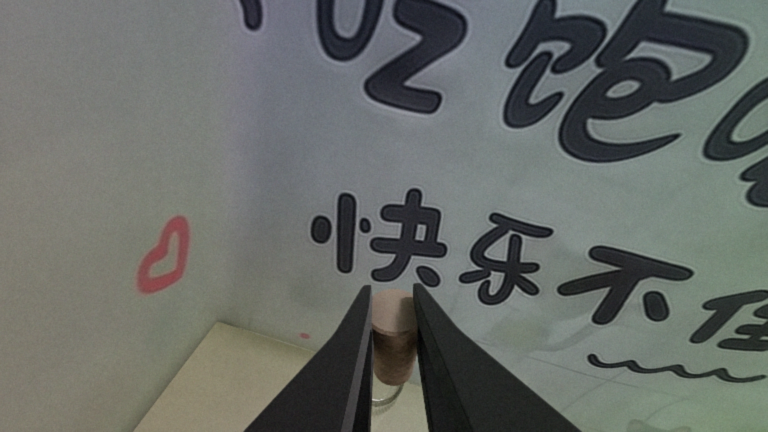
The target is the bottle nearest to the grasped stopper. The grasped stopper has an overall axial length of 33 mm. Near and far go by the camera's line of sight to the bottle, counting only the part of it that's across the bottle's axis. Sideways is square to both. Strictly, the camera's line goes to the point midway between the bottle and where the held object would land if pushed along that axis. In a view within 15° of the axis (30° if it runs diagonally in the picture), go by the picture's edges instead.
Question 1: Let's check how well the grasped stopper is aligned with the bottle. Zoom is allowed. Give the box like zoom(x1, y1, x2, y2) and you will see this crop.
zoom(310, 260, 470, 420)
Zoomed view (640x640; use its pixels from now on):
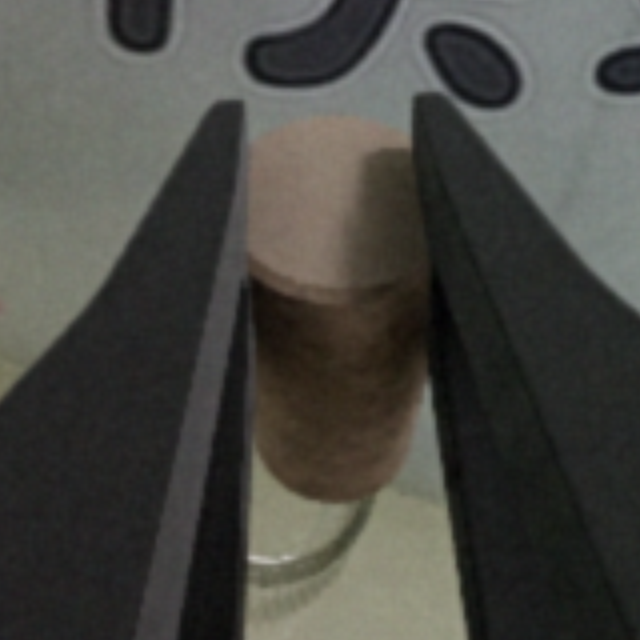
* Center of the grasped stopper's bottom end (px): (332, 430)
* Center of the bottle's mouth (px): (258, 432)
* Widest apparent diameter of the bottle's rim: 221 px
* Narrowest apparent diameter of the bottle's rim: 193 px
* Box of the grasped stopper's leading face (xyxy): [252, 360, 413, 509]
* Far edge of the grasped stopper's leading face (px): (367, 368)
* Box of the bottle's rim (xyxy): [156, 332, 357, 546]
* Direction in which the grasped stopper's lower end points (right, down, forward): [0.00, 0.89, 0.46]
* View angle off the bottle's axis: 29.7°
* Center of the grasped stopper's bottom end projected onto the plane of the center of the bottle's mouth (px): (325, 441)

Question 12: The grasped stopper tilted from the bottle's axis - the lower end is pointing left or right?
Right

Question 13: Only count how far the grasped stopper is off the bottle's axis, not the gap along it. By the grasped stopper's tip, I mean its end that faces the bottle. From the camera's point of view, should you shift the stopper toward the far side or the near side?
The near side

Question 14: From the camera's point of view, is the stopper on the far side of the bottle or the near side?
The far side

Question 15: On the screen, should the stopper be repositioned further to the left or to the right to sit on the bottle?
It should be repositioned further to the left.

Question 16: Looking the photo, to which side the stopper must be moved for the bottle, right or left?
Left
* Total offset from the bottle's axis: 7 mm
